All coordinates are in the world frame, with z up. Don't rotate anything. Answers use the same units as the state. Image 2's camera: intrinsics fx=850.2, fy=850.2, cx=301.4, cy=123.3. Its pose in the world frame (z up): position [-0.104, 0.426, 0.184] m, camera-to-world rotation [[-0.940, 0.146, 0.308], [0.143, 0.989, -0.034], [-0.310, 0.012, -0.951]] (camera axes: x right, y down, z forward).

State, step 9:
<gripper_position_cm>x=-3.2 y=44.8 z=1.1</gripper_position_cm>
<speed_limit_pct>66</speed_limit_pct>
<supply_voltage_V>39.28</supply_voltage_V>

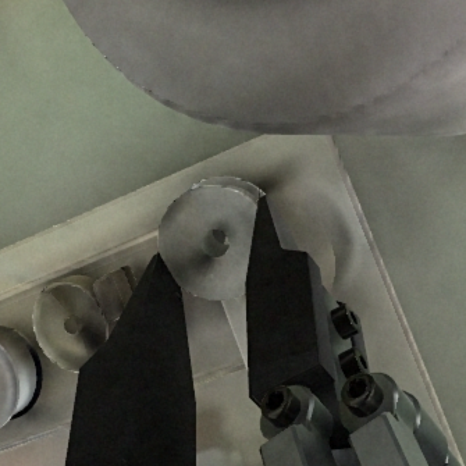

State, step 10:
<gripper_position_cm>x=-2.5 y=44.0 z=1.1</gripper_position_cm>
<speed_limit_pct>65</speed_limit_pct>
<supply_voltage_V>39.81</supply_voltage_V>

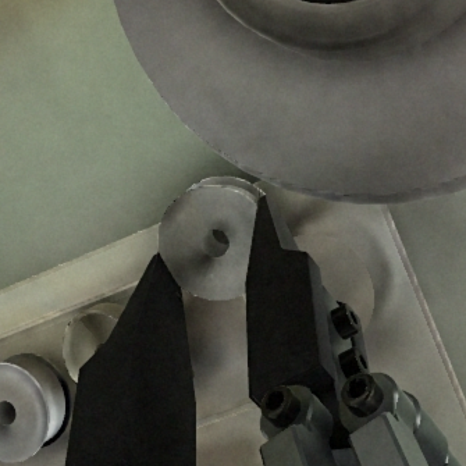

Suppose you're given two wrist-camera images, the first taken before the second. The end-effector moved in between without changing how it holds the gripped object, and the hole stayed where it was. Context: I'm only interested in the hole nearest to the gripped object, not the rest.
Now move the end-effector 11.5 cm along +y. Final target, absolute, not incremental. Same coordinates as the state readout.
x=-2.5 y=55.5 z=1.1

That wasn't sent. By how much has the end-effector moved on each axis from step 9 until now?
x=0.7 y=-0.8 z=0.0
